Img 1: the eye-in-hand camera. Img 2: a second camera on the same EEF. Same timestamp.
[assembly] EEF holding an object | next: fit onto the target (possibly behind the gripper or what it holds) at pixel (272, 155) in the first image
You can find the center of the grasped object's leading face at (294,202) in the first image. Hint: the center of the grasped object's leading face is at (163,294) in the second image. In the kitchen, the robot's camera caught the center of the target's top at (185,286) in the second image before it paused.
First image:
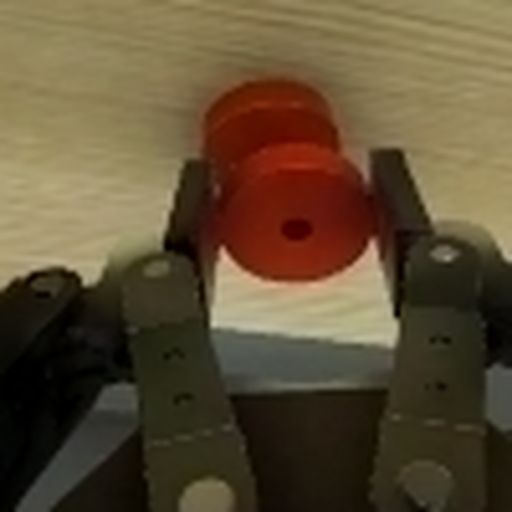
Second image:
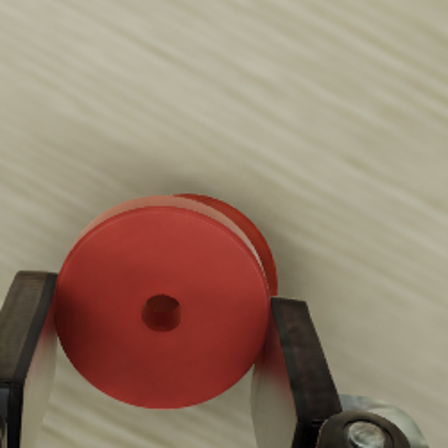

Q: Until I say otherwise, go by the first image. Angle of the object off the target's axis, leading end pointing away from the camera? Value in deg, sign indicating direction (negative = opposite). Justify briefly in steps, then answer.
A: Leading end at (294,202)
10 mm back along its center line: (296,230)
If it were straight, that would be at (299,235)
The difference has a component of 5.2 px towards the camera
At about 2.6 px/mm, that's 5.2 / 2.6 = 2.0 mm
Its tail end leans asin(2.0 / 10) = 12° that way, so its leading end points away from the camera
Final answer: 12
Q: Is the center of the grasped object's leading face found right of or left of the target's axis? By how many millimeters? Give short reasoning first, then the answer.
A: Leading end at (294,202), target at (272,155)
Gap along the axis ≈ 15.8 mm
Pushed straight on, it lands at (286,154)
Its miss has a component of 13.9 px right
Scale that way ≈ 3.91 px/mm
Offset = 13.9 / 3.91 = 3.6 mm
Final answer: 3.6 mm right
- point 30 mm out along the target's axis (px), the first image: (286,252)
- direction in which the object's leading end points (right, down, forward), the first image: [0.00, -0.54, 0.84]
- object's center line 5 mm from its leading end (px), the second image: (162,304)
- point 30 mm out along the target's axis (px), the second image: (179,308)
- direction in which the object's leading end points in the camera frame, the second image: [0.00, -0.31, 0.95]
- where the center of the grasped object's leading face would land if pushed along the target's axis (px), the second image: (167,284)
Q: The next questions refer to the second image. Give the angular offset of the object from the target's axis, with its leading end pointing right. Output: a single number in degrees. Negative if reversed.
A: -2
